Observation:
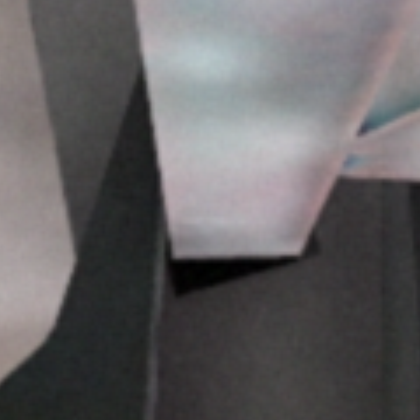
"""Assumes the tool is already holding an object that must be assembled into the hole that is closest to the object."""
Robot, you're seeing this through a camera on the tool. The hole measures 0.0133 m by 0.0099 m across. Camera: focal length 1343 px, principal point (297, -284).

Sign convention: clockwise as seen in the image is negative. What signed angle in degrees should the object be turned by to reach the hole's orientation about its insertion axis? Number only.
14

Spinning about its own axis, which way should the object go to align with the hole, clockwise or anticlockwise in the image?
It should go anticlockwise.

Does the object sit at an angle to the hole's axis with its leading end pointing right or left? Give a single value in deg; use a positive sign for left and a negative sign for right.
0

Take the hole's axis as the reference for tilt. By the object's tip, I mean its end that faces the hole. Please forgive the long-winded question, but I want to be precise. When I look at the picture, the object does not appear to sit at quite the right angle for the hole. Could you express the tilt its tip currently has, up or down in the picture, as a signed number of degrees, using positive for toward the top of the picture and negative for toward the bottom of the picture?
+5°
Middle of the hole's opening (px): (235, 219)
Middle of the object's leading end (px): (236, 208)
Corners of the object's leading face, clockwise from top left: (175, 163), (297, 161), (299, 255), (173, 258)
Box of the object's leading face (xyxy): [173, 161, 299, 258]
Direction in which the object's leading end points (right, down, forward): [-0.04, 0.48, 0.88]

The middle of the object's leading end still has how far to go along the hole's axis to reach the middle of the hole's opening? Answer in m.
Can't tell exactly when looking along the axis: about 0.0000 to 0.0110 m. A look from the side would help.
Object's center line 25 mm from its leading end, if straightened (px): (239, 124)
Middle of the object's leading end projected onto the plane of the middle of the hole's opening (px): (236, 213)
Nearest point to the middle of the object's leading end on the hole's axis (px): (235, 215)
